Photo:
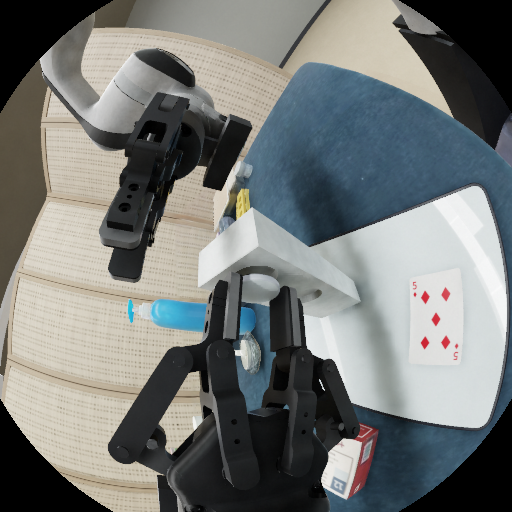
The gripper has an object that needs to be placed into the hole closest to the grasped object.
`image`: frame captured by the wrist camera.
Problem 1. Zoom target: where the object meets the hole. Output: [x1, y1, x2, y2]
[220, 210, 320, 310]
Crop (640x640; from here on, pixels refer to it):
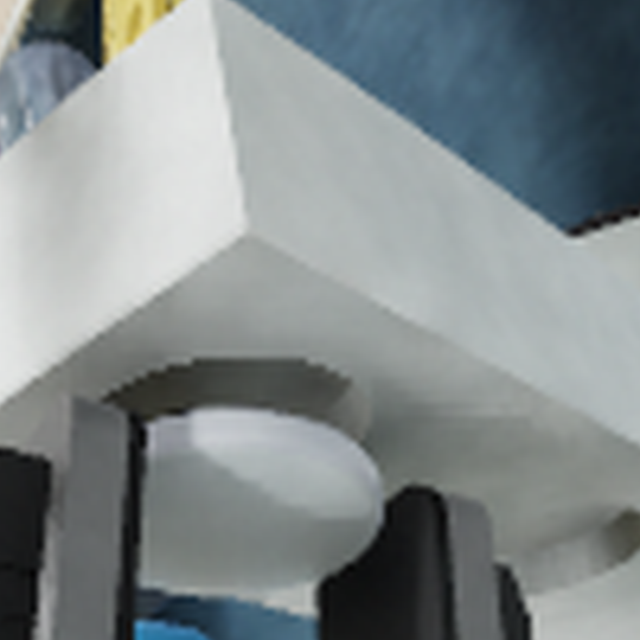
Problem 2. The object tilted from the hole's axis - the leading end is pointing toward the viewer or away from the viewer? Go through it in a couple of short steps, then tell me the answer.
If it were straight, the object would be seen about 63° from end-on
It's seen about 58° from end-on
Its back end leans 63 - 58 = 5° toward the viewer, so its leading end points away from the viewer
Answer: away
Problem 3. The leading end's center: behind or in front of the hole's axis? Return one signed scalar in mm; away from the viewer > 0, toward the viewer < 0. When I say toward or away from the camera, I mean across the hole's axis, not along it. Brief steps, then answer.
Leading end at (225, 459), hole at (221, 438)
Gap along the axis ≈ 3.3 mm
Pushed straight in, it lands at (221, 430)
Its miss has a component of 7.7 px toward the viewer
Scale that way ≈ 4.74 px/mm
Offset = 7.7 / 4.74 = 1.6 mm
Answer: -1.6
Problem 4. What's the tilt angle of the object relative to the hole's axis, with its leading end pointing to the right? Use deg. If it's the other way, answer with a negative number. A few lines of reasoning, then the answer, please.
Leading end at (225, 459)
10 mm back along its center line: (228, 549)
If it were straight, that would be at (238, 552)
The difference has a component of 9.8 px to the left
At about 10.65 px/mm, that's 9.8 / 10.65 = 0.9 mm
Its back end leans asin(0.9 / 10) = 5° that way, so its leading end points to the right
Answer: 5
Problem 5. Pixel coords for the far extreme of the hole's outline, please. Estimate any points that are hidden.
(230, 502)
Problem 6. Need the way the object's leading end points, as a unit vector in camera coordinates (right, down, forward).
[-0.03, -0.77, 0.64]
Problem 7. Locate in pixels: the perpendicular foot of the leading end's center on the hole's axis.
(225, 466)
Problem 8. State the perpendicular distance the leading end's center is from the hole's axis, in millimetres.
1.6 mm
